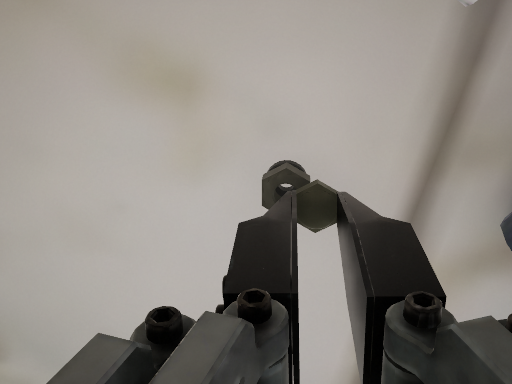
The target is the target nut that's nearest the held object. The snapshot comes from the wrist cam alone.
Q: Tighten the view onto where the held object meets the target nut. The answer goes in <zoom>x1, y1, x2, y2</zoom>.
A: <zoom>210, 90, 410, 290</zoom>
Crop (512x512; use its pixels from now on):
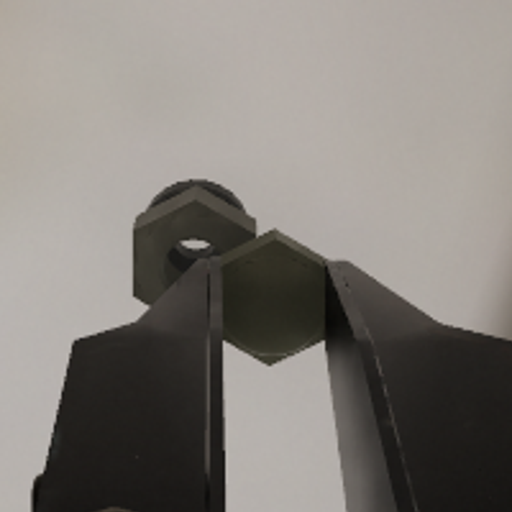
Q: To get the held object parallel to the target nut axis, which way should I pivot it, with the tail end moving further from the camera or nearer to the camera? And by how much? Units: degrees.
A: further, 1°
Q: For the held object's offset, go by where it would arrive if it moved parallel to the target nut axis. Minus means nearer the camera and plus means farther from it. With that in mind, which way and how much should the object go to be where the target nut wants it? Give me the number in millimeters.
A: -1.4 mm
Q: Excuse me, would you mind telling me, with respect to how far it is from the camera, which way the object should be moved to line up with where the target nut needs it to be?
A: Nearer the camera
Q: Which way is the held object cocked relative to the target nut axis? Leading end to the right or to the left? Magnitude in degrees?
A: left, 1°
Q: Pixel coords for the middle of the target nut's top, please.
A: [194, 268]
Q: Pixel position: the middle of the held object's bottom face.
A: [270, 289]
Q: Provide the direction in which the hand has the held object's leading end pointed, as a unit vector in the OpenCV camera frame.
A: [0.07, -0.36, 0.93]
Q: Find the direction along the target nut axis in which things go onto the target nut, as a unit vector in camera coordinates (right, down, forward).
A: [0.09, -0.38, 0.92]
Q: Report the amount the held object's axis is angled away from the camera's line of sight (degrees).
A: 23°
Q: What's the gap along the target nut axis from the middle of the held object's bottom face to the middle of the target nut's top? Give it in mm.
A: 2.4 mm
